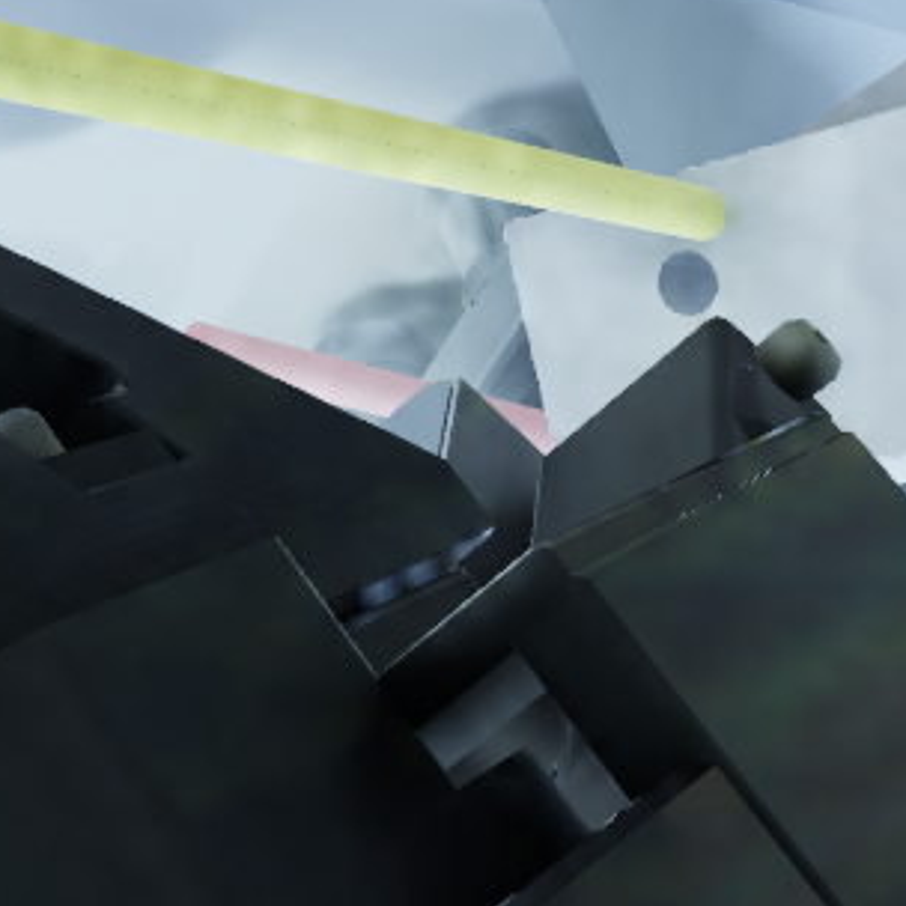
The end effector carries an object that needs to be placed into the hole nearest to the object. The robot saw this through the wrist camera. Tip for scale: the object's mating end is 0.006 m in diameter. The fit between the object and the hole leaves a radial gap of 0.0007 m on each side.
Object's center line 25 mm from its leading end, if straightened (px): [593, 193]
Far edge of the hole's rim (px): [657, 278]
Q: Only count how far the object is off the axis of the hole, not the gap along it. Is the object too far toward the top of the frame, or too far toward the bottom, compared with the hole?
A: Too far toward the top
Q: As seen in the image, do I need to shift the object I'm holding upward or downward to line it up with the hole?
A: downward
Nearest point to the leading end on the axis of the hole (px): [670, 280]
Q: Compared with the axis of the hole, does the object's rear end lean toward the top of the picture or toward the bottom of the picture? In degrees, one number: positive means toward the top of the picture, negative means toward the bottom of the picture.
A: 1
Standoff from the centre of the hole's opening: 4.4 mm
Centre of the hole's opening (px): [687, 283]
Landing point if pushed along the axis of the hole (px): [717, 216]
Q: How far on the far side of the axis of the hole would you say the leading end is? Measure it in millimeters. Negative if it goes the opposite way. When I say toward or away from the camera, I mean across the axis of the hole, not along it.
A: -2.6
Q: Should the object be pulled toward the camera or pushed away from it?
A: pushed
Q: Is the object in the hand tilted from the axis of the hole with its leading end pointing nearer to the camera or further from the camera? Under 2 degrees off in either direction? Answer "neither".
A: neither
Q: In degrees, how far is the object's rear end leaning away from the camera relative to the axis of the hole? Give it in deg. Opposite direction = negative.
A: 0
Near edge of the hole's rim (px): [718, 288]
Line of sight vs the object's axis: 26 degrees
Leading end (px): [700, 213]
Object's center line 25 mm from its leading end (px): [592, 189]
